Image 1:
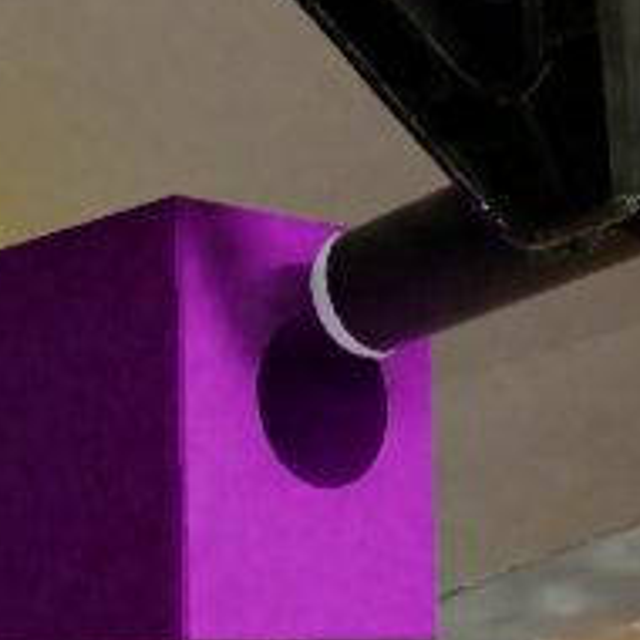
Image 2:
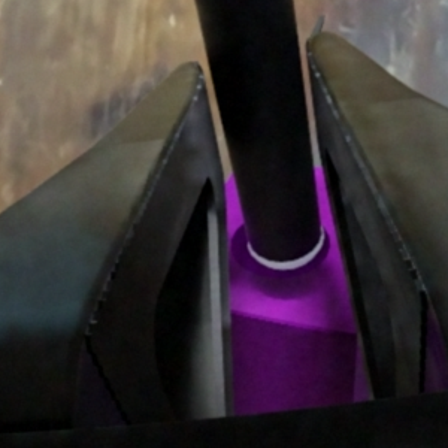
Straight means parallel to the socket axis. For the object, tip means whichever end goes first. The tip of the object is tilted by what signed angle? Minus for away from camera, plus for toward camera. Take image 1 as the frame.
+5°
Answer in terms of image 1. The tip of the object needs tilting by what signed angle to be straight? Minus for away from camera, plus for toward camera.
-5°
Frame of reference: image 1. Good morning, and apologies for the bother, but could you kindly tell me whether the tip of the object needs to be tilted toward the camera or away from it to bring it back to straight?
Away
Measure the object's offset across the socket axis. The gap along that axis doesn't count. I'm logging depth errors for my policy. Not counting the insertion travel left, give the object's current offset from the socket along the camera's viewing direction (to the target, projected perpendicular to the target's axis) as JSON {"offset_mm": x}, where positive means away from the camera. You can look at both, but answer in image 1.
{"offset_mm": -2}
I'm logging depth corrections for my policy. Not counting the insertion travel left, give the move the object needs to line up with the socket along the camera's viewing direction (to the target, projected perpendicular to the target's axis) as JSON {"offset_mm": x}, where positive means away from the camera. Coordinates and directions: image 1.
{"offset_mm": 2}
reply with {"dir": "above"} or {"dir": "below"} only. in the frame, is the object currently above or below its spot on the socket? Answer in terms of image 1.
{"dir": "above"}
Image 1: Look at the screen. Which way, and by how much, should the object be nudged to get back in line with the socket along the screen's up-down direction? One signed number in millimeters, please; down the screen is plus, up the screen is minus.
+9 mm
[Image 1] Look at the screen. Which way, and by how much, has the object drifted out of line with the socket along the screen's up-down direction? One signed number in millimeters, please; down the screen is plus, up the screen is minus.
-9 mm
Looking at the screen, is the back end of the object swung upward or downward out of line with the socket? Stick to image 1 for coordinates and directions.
upward
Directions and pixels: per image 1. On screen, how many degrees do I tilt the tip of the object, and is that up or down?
8°, up
